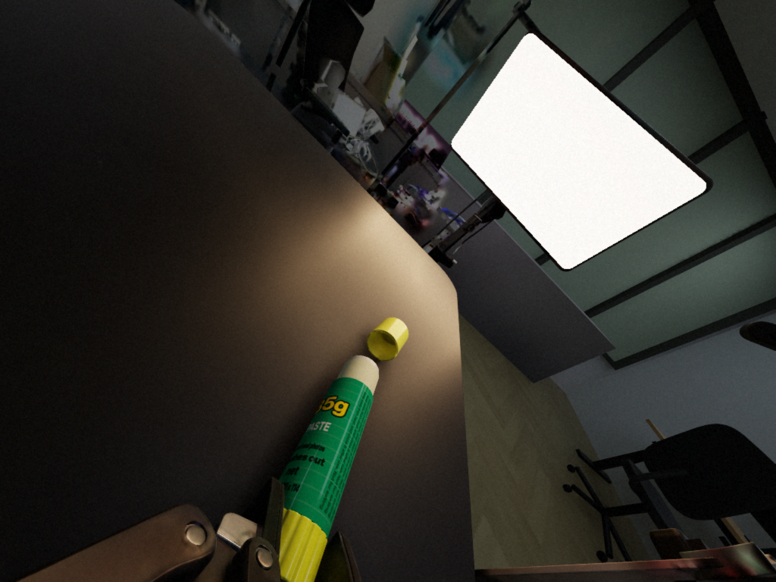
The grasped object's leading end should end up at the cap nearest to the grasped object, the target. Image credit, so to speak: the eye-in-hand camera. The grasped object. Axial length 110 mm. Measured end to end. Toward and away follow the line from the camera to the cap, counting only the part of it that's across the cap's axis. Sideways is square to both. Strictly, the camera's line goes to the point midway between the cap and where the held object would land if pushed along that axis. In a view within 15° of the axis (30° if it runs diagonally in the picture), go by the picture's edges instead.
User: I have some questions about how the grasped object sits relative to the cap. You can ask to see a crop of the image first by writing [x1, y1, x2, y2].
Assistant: [260, 310, 480, 530]
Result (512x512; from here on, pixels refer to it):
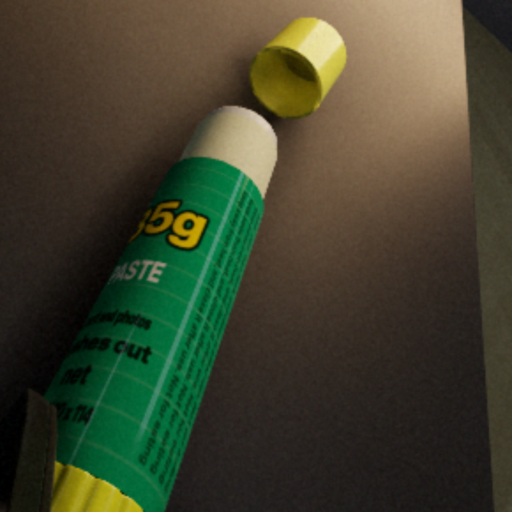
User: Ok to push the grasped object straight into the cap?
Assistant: No. Swing the grasped object's tail end 13° to the left, pivoting on its leading end. Then push it straight in.
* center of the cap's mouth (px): (284, 83)
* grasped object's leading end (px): (240, 135)
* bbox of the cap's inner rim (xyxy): [251, 49, 318, 116]
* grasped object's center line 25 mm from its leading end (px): (213, 197)
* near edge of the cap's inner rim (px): (304, 60)
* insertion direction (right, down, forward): [0.38, -0.28, 0.88]
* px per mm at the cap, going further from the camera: 2.1
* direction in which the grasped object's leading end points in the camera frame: [0.22, -0.43, 0.88]
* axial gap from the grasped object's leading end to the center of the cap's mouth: 34.9 mm
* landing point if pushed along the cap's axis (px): (284, 83)
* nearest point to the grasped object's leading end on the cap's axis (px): (240, 135)
